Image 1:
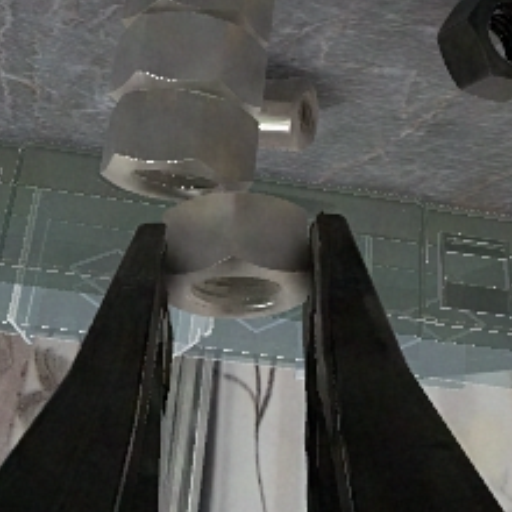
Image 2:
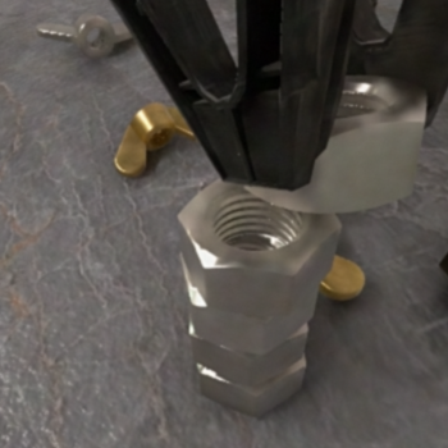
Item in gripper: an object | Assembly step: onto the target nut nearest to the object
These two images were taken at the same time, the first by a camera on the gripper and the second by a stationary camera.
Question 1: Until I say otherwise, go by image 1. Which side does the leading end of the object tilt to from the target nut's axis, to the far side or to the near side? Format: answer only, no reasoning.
Far side

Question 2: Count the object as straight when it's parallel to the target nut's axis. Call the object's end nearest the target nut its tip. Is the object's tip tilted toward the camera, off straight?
No.

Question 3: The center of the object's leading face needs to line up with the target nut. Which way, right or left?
Left

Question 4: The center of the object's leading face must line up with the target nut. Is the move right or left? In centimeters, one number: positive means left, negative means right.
1.1

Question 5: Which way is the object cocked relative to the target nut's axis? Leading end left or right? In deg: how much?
Left, 6°

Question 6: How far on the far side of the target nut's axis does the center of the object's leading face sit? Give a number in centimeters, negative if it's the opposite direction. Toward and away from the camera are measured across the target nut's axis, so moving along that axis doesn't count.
0.4
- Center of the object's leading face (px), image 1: x=235, y=220
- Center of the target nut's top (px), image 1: x=174, y=185
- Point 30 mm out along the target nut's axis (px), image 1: x=146, y=379
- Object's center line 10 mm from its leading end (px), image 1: x=236, y=278
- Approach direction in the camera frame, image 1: [0.10, -0.90, 0.43]
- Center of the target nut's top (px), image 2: x=256, y=213
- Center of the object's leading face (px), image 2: x=327, y=179
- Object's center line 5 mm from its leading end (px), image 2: x=329, y=149
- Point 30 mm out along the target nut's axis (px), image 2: x=265, y=28
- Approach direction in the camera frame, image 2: [0.18, 0.66, 0.73]
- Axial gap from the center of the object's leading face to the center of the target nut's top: 0.4 cm
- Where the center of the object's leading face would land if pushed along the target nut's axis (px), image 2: x=323, y=196
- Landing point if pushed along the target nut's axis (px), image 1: x=238, y=199

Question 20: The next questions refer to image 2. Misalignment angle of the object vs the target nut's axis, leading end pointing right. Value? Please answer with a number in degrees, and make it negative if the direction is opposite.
5
